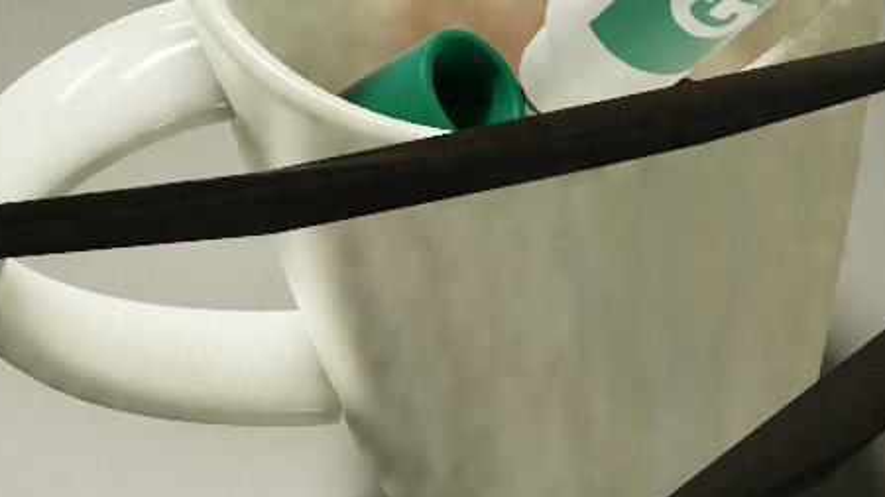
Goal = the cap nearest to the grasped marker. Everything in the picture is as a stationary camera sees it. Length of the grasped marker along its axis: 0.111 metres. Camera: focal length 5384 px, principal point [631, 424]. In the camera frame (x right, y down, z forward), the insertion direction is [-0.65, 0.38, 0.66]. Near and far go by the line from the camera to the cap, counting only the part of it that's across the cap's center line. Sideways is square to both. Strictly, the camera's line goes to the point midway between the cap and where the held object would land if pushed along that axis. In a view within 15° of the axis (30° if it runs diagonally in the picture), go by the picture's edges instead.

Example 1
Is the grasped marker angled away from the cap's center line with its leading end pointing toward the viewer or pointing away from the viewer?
Away

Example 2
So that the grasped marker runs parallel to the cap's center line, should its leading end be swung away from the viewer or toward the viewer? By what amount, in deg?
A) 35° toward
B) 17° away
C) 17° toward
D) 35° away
C

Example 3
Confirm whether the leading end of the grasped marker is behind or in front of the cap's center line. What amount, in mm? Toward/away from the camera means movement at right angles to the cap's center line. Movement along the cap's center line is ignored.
Behind, 4 mm
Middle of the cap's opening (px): [475, 92]
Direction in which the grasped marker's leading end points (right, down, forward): [-0.42, 0.31, 0.85]
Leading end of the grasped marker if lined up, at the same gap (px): [494, 80]
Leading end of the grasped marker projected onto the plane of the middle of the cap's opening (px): [518, 113]
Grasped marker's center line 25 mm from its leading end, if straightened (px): [678, 9]
